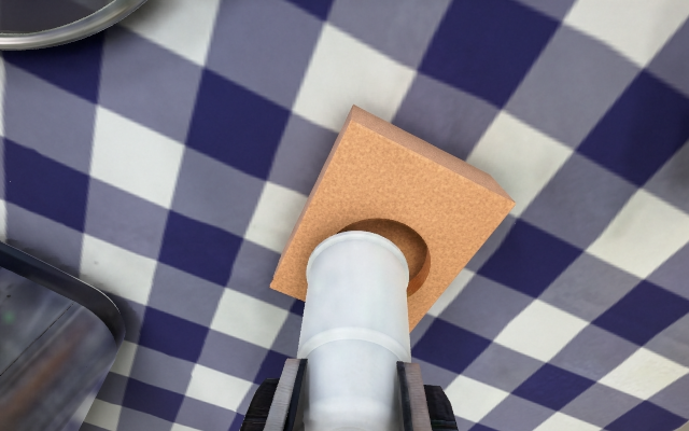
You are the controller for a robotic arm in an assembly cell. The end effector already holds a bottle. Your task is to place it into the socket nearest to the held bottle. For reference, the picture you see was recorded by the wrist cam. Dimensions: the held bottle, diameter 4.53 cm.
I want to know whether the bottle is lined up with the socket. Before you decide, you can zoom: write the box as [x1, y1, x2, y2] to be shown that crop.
[180, 101, 510, 431]
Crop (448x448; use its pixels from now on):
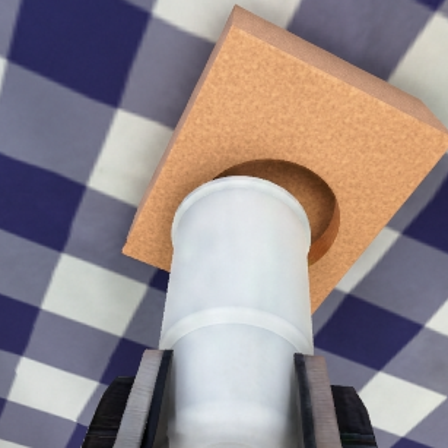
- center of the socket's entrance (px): (266,222)
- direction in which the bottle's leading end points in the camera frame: [0.06, -0.48, 0.88]
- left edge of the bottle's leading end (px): (173,233)
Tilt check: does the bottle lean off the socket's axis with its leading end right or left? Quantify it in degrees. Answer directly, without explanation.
right, 1 degree
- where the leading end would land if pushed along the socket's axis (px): (241,220)
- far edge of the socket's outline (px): (266,277)
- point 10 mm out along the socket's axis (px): (267,241)
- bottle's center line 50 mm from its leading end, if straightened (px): (237,366)
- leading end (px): (240,233)
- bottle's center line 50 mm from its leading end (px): (235,367)
